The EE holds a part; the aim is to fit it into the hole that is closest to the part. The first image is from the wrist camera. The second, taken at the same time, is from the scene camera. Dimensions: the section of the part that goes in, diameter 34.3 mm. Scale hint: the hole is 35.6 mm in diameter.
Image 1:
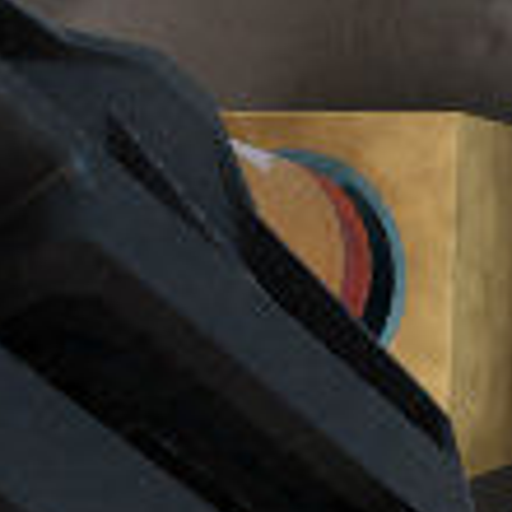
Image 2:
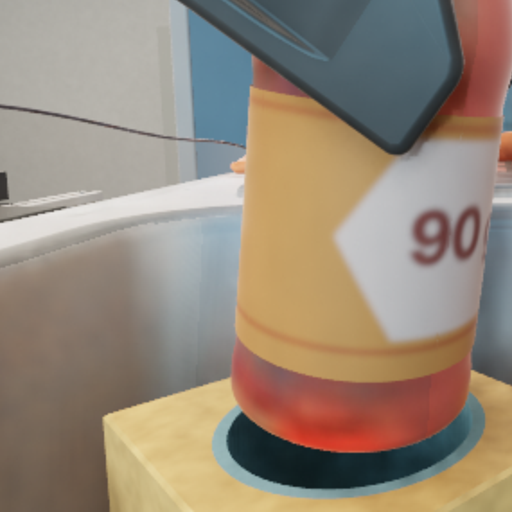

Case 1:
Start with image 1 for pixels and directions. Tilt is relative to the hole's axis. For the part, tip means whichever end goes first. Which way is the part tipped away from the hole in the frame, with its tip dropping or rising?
dropping
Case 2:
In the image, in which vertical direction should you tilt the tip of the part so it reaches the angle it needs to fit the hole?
Up
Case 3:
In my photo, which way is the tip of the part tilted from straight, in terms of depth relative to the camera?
Toward the camera
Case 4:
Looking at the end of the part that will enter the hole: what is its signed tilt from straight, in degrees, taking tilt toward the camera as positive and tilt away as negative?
2.6°
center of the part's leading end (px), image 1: [273, 275]
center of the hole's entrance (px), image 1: [286, 275]
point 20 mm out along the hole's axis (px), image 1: [223, 276]
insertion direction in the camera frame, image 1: [0.57, 0.08, 0.82]
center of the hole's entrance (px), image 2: [352, 419]
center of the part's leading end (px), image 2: [351, 390]
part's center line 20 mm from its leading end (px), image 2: [364, 260]
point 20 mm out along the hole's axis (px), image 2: [348, 288]
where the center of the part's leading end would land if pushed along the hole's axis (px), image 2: [352, 420]
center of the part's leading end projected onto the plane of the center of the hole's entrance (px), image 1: [286, 274]
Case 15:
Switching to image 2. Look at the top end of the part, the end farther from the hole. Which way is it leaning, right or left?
Right
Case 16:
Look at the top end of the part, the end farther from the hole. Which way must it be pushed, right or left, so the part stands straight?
Left
